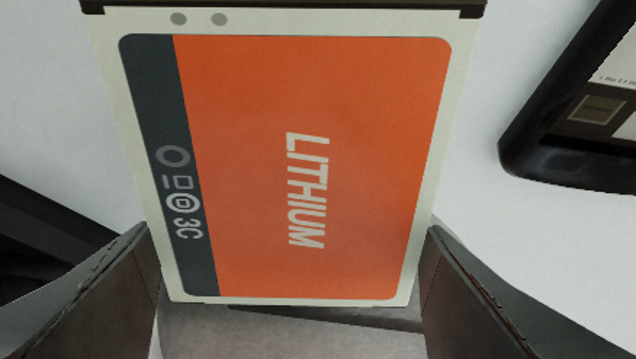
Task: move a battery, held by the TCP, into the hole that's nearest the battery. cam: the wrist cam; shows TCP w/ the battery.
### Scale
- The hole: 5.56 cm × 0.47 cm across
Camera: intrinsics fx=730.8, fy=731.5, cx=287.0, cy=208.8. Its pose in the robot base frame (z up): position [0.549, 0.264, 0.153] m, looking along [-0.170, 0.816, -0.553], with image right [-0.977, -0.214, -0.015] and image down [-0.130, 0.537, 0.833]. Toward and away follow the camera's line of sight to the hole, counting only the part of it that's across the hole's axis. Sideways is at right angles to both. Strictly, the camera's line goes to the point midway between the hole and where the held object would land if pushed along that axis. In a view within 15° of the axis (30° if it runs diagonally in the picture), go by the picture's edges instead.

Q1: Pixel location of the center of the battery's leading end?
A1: [288, 297]

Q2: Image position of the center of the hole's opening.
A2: [340, 314]

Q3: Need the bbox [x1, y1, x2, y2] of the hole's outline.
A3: [226, 291, 448, 337]

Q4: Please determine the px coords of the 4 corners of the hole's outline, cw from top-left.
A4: [228, 291], [446, 320], [448, 337], [226, 309]

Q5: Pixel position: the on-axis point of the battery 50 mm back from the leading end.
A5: [285, 163]

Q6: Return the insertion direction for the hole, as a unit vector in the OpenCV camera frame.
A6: [-0.21, 0.54, 0.82]

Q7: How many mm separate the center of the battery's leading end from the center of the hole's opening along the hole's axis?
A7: 7 mm

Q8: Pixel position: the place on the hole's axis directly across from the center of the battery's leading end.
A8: [348, 301]

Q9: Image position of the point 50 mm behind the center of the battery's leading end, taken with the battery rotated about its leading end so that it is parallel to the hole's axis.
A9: [349, 173]

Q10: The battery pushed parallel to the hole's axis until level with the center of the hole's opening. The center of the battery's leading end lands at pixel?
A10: [282, 310]

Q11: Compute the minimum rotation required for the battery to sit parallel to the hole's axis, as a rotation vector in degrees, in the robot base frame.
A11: [-1, 0, -13]

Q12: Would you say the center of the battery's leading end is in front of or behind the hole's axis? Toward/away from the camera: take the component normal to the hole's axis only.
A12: in front

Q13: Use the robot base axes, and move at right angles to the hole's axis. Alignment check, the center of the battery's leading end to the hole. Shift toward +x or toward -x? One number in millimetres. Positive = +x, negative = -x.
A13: -14

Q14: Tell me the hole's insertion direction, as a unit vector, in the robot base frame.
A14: [0.00, 1.00, 0.00]

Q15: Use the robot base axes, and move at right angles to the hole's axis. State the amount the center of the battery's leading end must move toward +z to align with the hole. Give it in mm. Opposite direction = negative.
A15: -1
